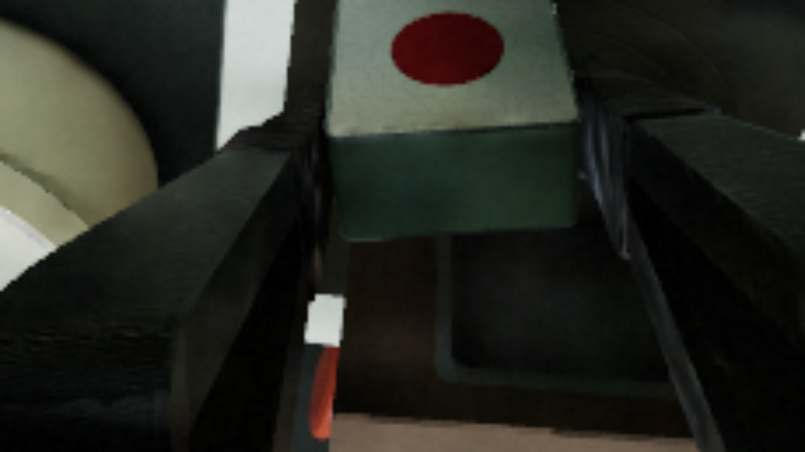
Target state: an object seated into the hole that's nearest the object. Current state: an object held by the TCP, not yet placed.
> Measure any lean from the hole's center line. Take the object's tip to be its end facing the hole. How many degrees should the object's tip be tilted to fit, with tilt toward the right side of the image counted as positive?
-8.6°
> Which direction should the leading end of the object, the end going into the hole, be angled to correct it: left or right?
left
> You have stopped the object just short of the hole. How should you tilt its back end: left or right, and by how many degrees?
Right, 8.6°
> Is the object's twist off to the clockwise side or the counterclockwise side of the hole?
counterclockwise
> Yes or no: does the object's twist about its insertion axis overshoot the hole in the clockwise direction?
No
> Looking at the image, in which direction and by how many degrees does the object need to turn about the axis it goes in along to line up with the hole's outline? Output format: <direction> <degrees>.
clockwise 3.0
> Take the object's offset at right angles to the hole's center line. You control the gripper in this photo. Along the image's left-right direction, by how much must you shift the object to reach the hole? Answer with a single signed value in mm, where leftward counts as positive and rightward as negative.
-22.0 mm
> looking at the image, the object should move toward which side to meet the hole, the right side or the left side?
the right side
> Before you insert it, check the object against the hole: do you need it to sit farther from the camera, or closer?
Closer
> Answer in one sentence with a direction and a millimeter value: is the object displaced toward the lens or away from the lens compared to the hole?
It is displaced 7.5 mm away from the lens.
